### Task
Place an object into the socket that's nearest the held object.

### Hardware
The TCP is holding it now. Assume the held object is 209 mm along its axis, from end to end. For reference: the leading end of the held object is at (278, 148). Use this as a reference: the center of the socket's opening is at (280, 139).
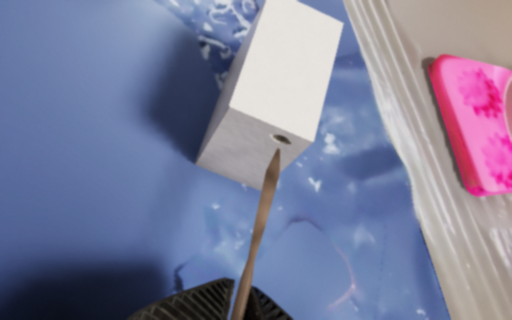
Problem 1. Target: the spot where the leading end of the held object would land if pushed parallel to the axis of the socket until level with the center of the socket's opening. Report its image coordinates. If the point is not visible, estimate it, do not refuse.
(280, 143)

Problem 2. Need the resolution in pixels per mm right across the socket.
2.7

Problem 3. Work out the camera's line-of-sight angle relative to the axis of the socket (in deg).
60.6 degrees

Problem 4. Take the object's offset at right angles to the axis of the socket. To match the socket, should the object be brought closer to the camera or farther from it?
Closer

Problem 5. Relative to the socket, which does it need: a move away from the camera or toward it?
toward

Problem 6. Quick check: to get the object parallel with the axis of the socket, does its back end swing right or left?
left

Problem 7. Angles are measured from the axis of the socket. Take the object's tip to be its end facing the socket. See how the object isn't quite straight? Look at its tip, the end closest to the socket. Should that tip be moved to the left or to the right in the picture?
Right

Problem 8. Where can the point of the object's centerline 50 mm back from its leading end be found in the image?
(246, 280)

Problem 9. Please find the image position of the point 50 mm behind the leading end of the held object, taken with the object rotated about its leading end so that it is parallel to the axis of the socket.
(241, 279)

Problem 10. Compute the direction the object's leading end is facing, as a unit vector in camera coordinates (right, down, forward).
[0.23, -0.86, 0.46]
